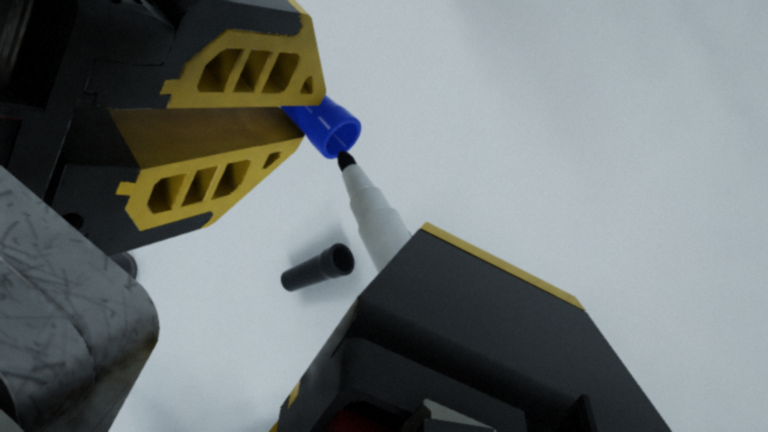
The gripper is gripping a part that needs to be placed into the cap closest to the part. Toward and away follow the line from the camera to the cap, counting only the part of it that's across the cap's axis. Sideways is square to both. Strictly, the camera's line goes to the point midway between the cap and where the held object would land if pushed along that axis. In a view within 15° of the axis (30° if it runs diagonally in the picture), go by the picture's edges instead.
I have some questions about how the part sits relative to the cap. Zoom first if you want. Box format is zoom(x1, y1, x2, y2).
zoom(270, 50, 450, 230)
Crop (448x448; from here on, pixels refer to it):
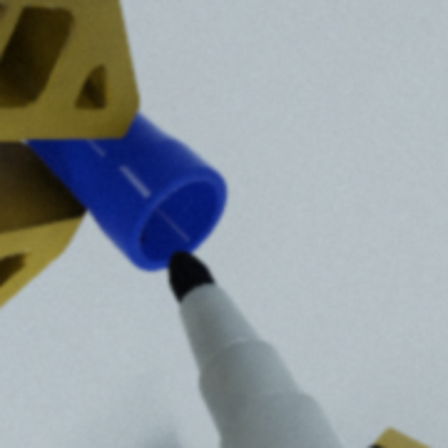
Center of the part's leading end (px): [176, 254]
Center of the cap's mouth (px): [179, 222]
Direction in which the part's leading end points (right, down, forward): [-0.36, -0.66, 0.66]
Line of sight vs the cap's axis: 58°
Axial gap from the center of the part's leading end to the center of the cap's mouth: 2.8 mm
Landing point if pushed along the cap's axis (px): [161, 239]
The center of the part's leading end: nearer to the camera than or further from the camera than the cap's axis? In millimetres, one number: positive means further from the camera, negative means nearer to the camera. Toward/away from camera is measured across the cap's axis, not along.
-0.3
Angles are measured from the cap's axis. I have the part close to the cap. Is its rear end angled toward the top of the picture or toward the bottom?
Bottom
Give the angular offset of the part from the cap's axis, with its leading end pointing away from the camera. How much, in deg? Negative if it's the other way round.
+16
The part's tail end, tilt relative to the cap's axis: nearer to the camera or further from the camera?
Nearer
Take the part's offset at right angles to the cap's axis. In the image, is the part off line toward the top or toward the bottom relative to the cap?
Toward the bottom
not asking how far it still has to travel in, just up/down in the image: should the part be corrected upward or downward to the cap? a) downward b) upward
b
